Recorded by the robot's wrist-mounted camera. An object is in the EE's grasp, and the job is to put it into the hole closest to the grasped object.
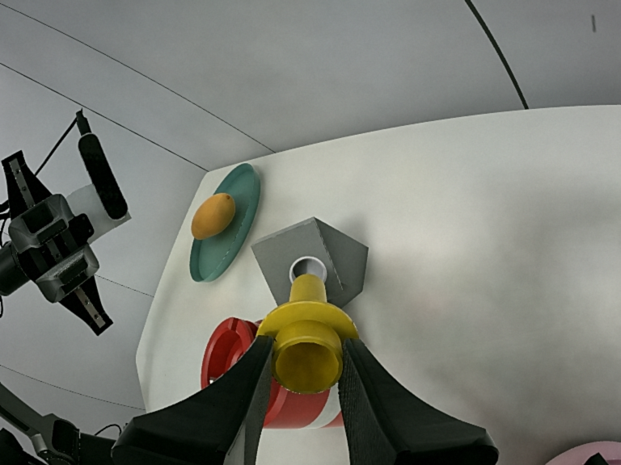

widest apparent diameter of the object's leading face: 34 px
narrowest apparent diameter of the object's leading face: 31 px
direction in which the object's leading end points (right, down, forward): [0.00, -0.19, 0.98]
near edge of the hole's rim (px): [308, 258]
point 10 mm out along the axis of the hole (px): [308, 278]
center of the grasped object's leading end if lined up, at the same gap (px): [308, 282]
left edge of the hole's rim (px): [291, 274]
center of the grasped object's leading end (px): [308, 289]
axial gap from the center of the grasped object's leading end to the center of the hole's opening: 1.70 cm
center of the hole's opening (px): [308, 274]

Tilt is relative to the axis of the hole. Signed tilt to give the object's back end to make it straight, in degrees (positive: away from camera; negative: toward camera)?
-3.6°

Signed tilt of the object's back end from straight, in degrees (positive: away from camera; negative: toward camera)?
+3.6°

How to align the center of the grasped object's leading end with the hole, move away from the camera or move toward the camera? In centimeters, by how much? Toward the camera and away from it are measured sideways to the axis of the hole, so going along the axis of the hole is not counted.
toward, 0.44 cm

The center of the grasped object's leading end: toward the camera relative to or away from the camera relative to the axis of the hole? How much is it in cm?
away, 0.44 cm
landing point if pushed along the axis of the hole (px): [308, 281]
